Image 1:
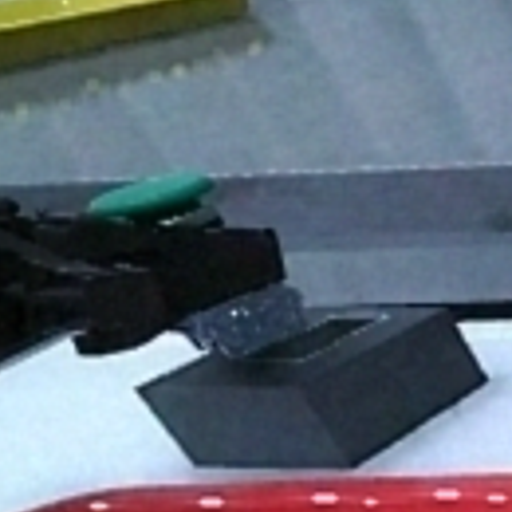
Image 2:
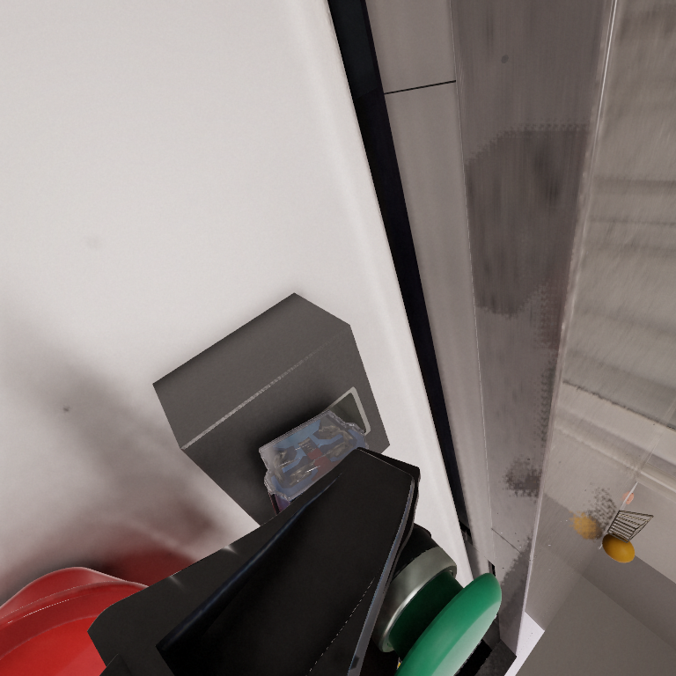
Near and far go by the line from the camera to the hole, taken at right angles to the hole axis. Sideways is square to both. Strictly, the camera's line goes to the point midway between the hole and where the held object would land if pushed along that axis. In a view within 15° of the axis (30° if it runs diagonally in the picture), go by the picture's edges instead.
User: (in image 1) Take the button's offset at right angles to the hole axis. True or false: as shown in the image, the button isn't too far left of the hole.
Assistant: False
